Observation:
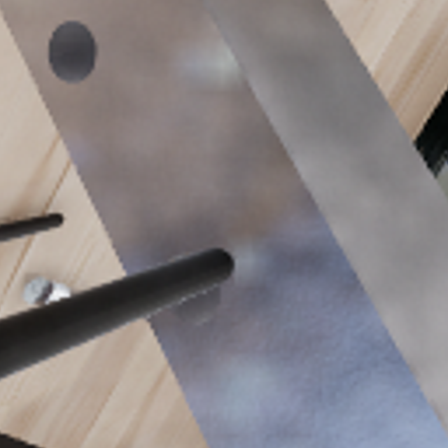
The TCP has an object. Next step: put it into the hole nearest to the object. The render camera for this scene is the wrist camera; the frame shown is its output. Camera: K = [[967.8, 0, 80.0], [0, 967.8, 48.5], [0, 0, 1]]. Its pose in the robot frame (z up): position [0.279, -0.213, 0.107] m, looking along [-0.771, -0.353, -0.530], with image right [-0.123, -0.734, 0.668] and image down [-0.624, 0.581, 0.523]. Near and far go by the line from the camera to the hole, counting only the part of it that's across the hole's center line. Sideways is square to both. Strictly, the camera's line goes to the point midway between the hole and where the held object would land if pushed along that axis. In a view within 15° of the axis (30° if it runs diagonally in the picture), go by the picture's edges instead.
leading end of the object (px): (225, 261)
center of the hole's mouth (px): (189, 288)
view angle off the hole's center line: 35°
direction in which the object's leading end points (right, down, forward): [0.62, -0.02, 0.78]
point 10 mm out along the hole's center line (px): (150, 303)
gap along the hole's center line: 3.0 mm
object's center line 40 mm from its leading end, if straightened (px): (33, 328)
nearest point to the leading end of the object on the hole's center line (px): (178, 293)
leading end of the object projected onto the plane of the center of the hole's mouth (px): (236, 258)
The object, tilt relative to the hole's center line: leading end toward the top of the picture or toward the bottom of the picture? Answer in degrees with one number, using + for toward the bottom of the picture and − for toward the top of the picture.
-1
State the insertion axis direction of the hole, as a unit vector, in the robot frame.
[-0.68, -0.74, 0.00]
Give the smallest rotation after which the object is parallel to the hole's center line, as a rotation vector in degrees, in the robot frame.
[-1, 1, -1]
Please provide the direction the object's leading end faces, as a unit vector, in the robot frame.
[-0.67, -0.74, -0.01]
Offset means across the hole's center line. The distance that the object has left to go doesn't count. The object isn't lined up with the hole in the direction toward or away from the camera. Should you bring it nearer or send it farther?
Farther
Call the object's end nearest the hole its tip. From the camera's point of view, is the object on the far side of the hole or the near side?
The near side
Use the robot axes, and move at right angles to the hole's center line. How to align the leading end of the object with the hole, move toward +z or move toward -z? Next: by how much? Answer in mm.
-z, 3.6 mm
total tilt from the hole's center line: 1°
